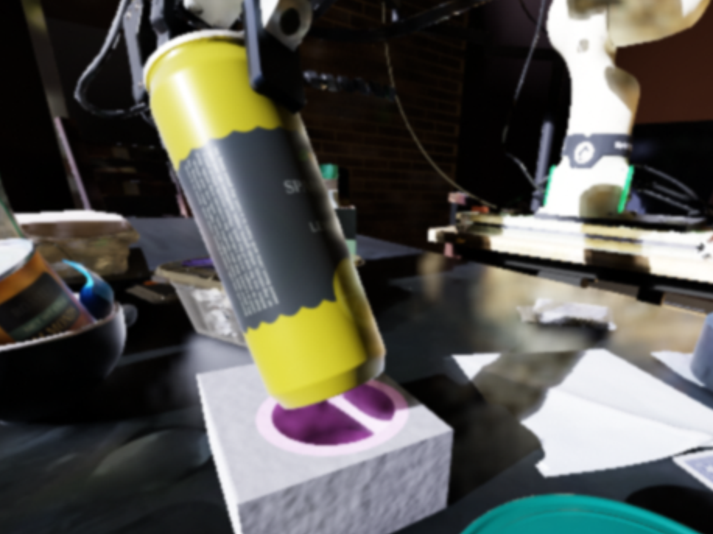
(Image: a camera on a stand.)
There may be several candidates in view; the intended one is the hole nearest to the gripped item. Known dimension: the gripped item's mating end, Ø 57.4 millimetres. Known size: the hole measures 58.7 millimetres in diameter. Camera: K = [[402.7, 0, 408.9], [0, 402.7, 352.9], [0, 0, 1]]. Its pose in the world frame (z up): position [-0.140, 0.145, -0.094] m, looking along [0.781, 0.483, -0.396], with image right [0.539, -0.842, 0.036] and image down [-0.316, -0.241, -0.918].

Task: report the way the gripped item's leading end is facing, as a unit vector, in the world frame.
[-0.01, -0.44, -0.90]
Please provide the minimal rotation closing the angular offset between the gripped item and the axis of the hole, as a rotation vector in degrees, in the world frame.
[26, -1, 0]
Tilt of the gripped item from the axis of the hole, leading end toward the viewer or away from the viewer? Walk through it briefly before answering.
If it were straight, the gripped item would be seen about 62° from end-on
It's seen about 81° from end-on
Its top leans 81 - 62 = 19° away from the viewer, so its leading end points toward the viewer
Answer: Toward
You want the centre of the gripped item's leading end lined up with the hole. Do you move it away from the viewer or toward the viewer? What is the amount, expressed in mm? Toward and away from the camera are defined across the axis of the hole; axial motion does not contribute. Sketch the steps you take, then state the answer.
Leading end at (334, 387), hole at (334, 409)
Gap along the axis ≈ 12.1 mm
Pushed straight in, it lands at (335, 409)
Its miss has a component of 0.6 px toward the viewer
Scale that way ≈ 1.07 px/mm
Offset = 0.6 / 1.07 = 0.6 mm
Answer: 0.6 mm away
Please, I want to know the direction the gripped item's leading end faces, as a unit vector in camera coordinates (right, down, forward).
[0.33, 0.93, 0.14]
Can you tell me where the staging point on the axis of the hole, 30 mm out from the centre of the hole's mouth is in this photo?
(332, 352)
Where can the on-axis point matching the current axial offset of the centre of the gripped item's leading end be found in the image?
(333, 387)
